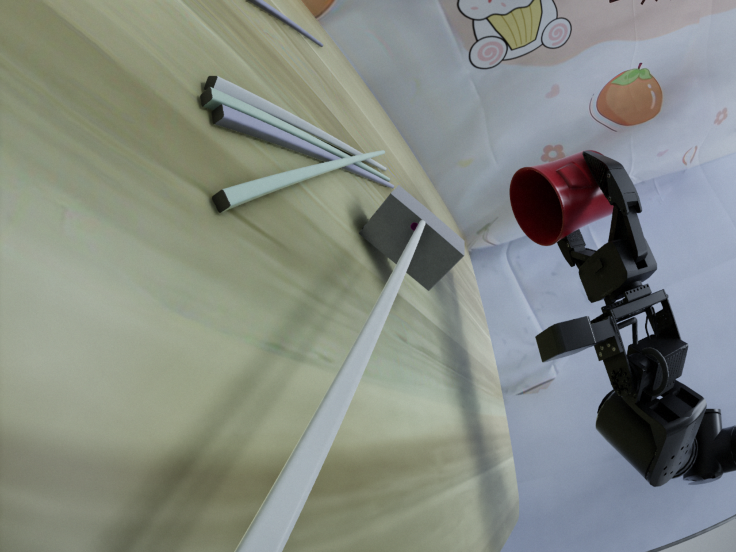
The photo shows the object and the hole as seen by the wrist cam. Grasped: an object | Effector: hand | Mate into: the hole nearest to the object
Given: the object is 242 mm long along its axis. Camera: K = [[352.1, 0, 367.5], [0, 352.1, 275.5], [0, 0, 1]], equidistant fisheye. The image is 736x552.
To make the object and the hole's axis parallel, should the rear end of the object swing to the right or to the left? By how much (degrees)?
Right, 1°
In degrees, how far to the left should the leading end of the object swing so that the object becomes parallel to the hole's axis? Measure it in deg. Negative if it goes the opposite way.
1
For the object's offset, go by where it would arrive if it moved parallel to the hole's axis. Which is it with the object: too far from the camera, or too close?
Too close to the camera, 7 mm.
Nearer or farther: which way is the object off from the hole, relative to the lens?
Nearer
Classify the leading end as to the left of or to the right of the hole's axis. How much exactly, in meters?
Right, 0.004 m
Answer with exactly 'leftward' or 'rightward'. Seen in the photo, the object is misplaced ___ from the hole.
rightward
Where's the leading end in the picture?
[422, 222]
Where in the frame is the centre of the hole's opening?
[414, 226]
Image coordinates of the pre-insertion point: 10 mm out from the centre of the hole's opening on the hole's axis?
[412, 231]
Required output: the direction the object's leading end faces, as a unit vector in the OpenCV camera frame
[0.27, -0.41, 0.87]
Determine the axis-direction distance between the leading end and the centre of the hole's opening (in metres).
0.006 m
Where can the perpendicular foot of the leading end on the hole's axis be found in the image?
[413, 229]
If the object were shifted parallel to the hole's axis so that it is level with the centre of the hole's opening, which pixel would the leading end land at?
[423, 220]
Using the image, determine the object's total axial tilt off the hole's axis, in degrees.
1°
